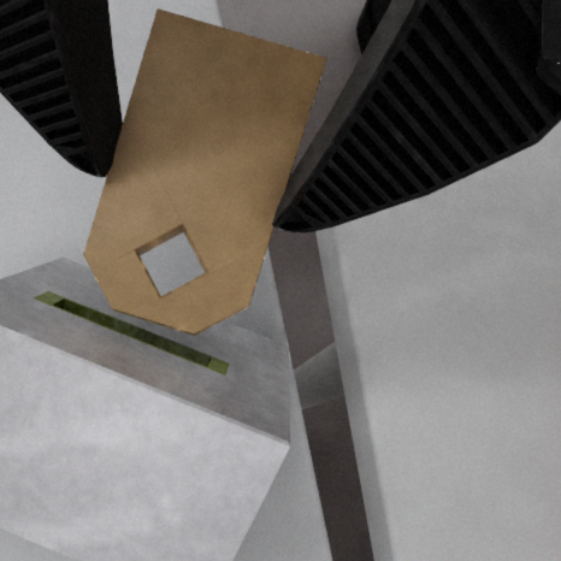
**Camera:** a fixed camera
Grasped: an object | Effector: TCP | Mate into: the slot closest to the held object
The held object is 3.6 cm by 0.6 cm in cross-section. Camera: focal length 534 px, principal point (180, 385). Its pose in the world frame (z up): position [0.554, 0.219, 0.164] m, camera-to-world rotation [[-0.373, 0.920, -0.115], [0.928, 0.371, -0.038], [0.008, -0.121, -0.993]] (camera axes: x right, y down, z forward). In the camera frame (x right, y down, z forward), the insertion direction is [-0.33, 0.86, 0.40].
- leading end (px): (154, 322)
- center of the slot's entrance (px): (133, 331)
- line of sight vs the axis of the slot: 70.3 deg
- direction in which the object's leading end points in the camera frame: [-0.30, 0.95, 0.04]
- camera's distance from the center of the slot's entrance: 12.1 cm
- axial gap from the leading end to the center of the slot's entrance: 5.2 mm
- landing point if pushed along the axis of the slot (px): (146, 344)
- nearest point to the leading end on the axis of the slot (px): (140, 310)
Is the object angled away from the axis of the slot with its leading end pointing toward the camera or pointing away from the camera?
toward
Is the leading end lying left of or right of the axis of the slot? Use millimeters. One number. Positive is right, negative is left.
3.7
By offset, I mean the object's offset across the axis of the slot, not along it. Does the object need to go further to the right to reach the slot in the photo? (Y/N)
N
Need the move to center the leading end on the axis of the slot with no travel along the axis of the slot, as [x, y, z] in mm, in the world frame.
[-2.3, -4.4, -3.9]
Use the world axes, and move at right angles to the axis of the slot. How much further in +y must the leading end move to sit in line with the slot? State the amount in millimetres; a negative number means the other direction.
-4.4
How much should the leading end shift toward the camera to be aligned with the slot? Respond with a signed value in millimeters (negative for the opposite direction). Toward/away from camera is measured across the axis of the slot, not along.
-5.1
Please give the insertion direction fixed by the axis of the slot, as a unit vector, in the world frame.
[0.87, 0.00, -0.50]
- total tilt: 21.3 deg
